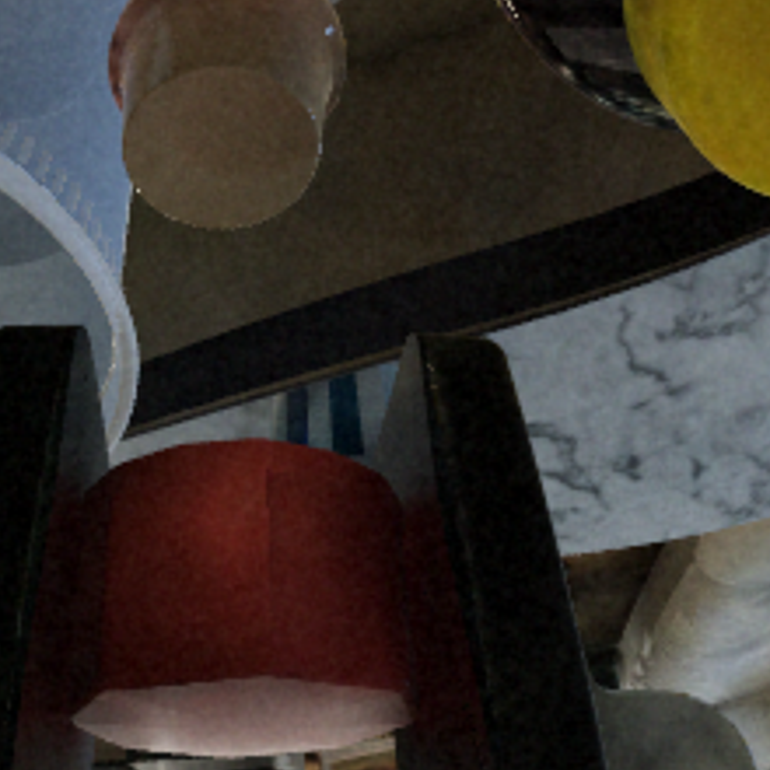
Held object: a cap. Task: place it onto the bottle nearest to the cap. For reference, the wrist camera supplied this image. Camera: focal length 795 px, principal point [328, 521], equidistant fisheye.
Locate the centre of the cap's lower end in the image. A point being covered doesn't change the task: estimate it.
[239, 529]

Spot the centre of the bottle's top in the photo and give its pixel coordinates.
[220, 153]

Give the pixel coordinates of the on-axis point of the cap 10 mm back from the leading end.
[241, 659]

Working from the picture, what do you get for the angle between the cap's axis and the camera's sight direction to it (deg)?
63°

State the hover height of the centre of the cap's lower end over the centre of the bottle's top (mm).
33.2 mm

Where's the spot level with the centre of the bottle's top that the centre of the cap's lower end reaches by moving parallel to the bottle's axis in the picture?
[242, 245]

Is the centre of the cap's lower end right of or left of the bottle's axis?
Right

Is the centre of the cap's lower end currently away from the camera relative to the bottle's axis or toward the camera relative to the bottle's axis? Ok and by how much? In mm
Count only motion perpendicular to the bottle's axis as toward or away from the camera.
Away, 10.9 mm

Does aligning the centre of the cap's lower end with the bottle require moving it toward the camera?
Yes

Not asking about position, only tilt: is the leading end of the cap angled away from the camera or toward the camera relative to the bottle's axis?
Toward

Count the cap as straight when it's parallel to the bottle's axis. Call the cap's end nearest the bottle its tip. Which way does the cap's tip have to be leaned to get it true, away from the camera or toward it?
Away
